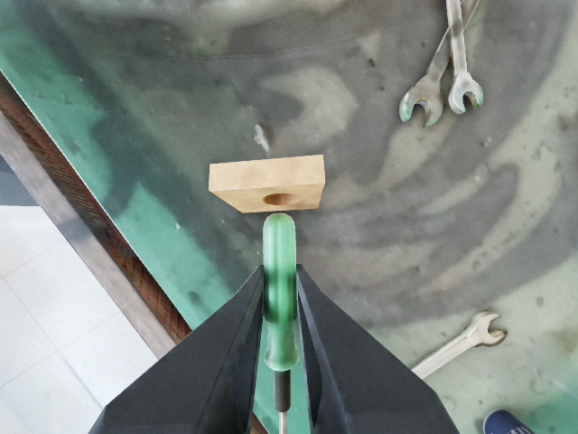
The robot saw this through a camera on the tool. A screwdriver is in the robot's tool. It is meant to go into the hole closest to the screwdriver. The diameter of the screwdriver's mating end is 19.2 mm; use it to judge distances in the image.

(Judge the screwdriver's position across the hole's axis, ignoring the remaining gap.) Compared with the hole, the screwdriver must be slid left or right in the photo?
Right

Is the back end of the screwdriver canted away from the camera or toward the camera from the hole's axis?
Away

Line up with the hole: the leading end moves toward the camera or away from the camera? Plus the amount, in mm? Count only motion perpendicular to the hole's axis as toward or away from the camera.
Toward, 3 mm

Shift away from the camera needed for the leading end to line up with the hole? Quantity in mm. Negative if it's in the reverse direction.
-3

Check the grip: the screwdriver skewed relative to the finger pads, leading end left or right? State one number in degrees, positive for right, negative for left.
-1
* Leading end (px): (279, 213)
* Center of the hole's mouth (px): (281, 199)
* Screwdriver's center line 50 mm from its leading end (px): (280, 298)
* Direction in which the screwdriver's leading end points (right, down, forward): [-0.03, -0.99, 0.11]
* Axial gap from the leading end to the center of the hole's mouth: 8 mm
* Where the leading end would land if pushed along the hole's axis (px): (278, 201)
